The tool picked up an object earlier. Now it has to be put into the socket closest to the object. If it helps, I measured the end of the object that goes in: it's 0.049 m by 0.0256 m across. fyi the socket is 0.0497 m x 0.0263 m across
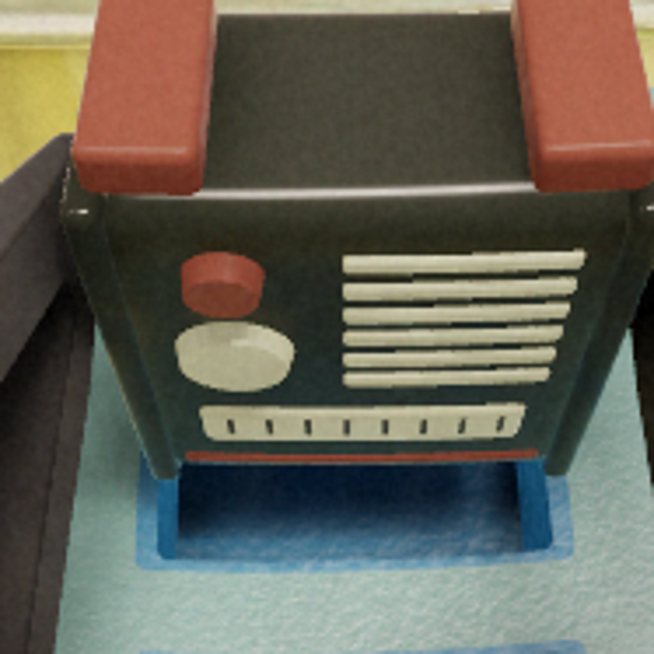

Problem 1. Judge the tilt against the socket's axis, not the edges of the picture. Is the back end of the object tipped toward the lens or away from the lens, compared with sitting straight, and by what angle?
Away from the lens, 4°

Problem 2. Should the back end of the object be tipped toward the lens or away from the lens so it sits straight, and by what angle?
Toward the lens, 4°

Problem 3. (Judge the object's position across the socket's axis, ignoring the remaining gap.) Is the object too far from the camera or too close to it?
Too far from the camera, by 5.4 mm.

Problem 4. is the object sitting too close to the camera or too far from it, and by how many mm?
too far from the camera, 5.4 mm

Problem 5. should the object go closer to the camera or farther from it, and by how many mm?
closer to the camera, 5.4 mm
